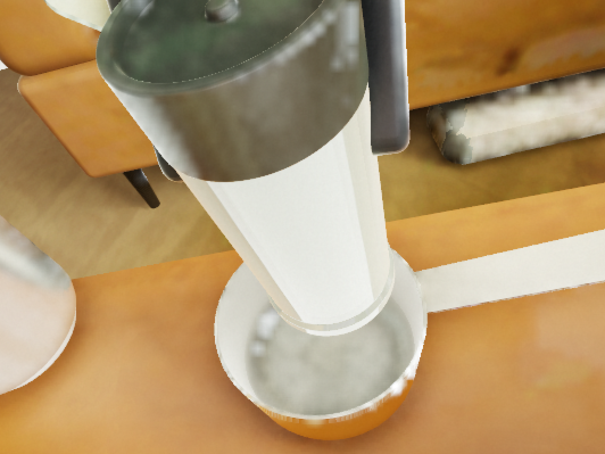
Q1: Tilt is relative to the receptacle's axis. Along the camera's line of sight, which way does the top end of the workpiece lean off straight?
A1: Toward the camera

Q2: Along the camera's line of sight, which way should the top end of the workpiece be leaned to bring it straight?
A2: Away from the camera

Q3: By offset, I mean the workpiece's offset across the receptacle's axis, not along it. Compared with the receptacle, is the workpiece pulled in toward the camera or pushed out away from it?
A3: Pushed out

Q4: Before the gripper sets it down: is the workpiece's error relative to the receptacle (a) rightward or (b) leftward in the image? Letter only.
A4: a

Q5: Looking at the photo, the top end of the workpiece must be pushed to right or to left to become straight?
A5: right
